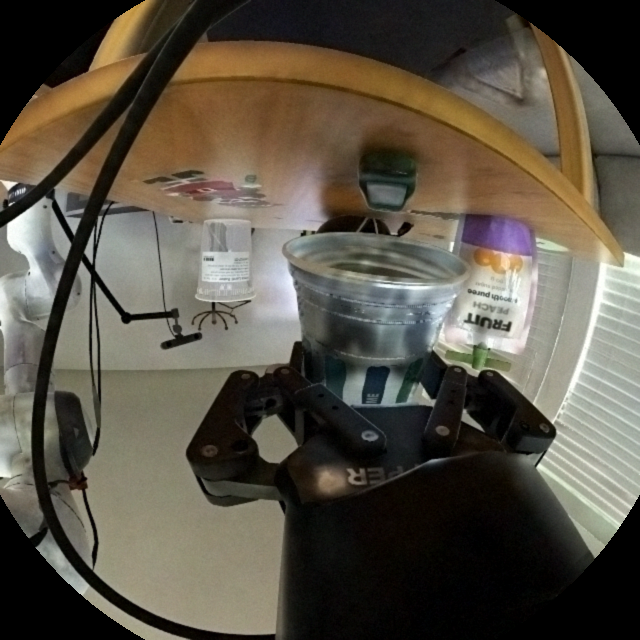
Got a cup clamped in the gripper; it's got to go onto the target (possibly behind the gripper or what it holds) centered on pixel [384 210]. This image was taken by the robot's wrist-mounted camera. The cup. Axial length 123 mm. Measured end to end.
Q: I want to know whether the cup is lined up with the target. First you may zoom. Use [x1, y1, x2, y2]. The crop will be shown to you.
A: [250, 30, 550, 330]
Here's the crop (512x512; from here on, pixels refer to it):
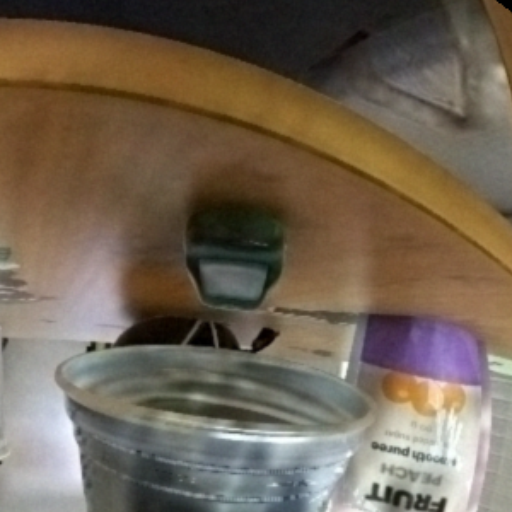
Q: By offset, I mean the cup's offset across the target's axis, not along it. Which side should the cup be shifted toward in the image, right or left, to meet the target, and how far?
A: Right, 1.9 mm
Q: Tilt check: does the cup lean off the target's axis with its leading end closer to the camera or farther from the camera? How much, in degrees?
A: closer, 13°
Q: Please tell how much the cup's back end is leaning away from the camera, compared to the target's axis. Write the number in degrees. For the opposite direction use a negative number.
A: +13
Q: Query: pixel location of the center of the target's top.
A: [230, 308]
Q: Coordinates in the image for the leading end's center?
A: [218, 370]
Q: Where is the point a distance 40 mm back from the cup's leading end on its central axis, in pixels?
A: [204, 488]
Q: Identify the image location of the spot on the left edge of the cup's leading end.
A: [65, 357]
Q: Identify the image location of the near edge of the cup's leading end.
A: [211, 419]
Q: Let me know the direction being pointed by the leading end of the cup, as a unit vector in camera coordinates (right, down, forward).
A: [0.03, -0.87, -0.49]
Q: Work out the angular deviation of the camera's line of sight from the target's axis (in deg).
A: 80°
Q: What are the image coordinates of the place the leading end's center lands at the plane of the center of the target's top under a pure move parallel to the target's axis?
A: [223, 307]
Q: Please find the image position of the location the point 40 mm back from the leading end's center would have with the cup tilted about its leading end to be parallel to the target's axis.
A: [203, 499]
